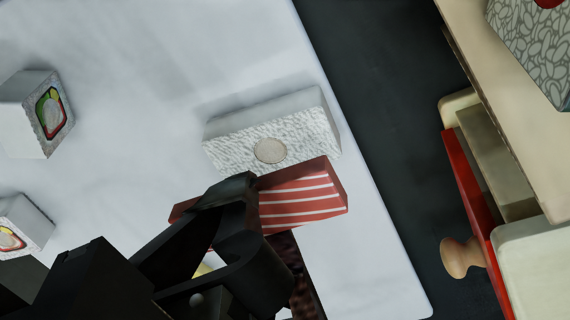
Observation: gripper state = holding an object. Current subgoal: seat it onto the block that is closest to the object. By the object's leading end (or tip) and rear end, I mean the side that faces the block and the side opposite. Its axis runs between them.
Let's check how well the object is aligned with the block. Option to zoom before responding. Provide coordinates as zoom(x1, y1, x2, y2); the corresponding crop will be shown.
zoom(120, 50, 370, 300)
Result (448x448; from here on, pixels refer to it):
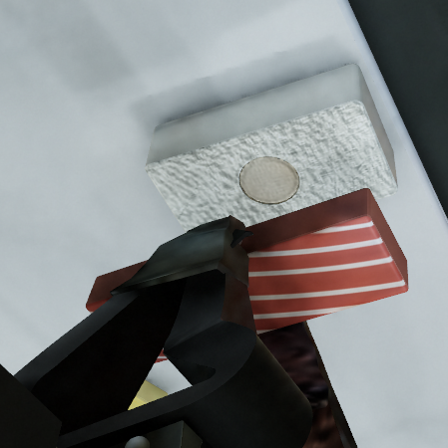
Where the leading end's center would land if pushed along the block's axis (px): x=262, y=146
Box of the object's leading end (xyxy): [93, 184, 408, 338]
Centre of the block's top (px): x=271, y=180

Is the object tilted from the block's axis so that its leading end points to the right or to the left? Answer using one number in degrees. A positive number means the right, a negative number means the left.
1
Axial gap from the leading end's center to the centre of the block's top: 52.3 mm
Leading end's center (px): x=246, y=268
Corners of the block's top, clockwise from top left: x=142, y=166, x=360, y=97, x=399, y=195, x=196, y=250

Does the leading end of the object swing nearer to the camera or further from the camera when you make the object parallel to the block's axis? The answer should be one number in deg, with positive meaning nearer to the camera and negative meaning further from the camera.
1

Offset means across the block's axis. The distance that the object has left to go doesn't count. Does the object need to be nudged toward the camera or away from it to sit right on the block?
Away from it

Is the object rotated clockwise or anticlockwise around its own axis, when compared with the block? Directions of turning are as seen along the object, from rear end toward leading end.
Anticlockwise

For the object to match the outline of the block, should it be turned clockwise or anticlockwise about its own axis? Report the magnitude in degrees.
4° clockwise
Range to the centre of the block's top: 24.2 cm
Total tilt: 2°
